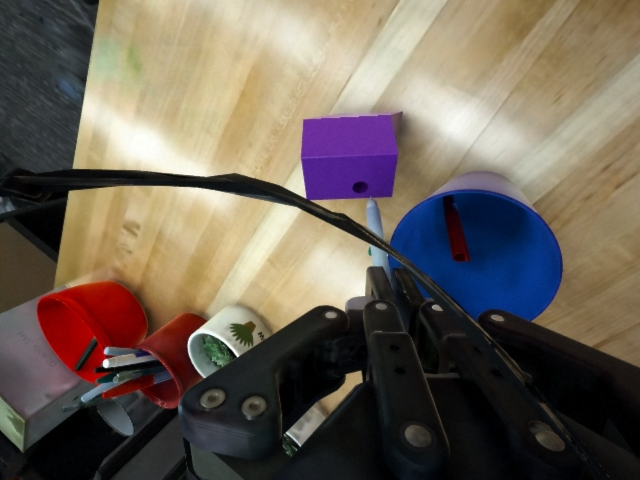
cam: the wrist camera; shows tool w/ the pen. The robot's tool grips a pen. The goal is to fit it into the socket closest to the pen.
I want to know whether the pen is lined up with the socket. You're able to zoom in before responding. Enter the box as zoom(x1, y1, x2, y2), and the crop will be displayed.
zoom(310, 160, 410, 260)
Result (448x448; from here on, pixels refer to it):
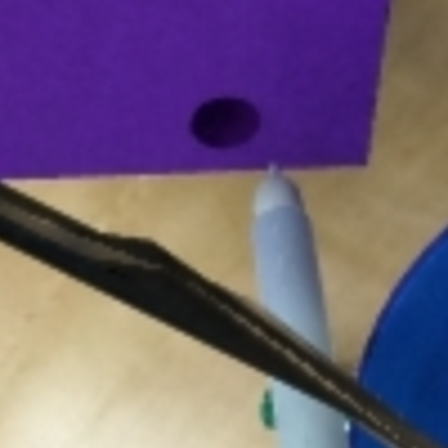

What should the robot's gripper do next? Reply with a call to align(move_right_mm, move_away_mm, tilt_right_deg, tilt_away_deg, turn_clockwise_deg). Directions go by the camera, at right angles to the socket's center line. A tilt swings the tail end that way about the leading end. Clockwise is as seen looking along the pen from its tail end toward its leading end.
align(-6.0, -2.3, -1, 7, 0)

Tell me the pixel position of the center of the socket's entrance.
(225, 123)

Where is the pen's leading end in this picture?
(272, 164)

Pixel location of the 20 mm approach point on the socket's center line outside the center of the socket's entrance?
(234, 226)

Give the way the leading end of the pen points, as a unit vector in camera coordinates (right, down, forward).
[0.02, -0.71, 0.71]

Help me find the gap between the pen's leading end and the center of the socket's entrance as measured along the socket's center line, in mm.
7.0 mm

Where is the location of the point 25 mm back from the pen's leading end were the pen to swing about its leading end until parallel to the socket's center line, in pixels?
(288, 301)

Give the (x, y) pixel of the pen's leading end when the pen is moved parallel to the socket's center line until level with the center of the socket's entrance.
(268, 129)

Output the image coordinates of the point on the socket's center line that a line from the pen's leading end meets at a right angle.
(228, 158)
